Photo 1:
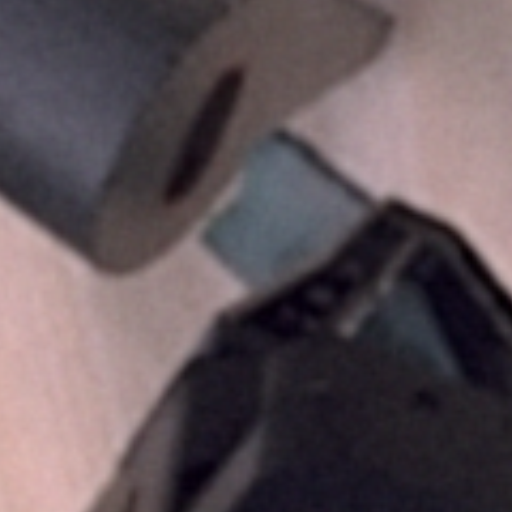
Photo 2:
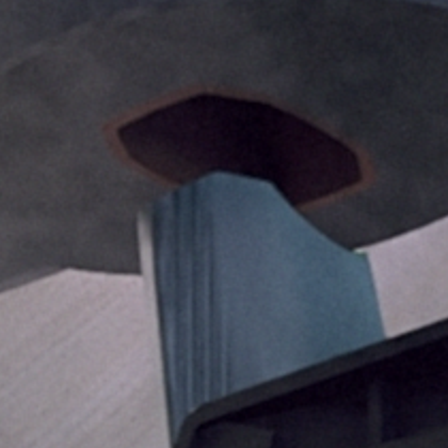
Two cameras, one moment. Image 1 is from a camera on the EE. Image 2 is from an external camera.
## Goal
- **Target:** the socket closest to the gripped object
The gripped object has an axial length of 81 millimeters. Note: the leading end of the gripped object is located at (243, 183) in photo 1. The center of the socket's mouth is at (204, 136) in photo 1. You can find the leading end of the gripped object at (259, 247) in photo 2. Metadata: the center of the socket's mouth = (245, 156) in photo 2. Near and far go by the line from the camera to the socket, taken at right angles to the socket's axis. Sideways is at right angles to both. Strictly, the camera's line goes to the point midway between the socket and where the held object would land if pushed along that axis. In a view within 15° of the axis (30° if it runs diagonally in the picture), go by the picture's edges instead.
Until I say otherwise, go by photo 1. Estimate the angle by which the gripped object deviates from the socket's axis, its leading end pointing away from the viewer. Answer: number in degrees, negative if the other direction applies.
1.0
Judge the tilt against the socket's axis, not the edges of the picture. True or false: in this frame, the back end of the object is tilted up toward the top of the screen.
False
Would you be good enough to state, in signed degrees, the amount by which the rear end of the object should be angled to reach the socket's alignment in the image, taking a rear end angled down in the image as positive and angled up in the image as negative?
-9.4°
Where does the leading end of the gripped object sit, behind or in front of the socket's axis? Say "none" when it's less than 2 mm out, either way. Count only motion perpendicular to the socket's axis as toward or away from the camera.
none
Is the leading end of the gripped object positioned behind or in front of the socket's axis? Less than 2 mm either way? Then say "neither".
neither
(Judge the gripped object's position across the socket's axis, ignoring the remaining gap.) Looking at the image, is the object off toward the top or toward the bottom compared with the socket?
It's off toward the bottom of the image.
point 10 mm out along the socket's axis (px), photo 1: (255, 169)
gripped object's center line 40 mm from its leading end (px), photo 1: (435, 351)
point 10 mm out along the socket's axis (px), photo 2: (260, 264)
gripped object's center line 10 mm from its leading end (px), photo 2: (276, 355)
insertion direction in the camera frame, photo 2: [-0.12, -0.85, 0.51]
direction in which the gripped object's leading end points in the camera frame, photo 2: [-0.12, -0.75, 0.65]
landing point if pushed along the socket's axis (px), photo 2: (245, 141)
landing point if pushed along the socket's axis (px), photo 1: (194, 152)
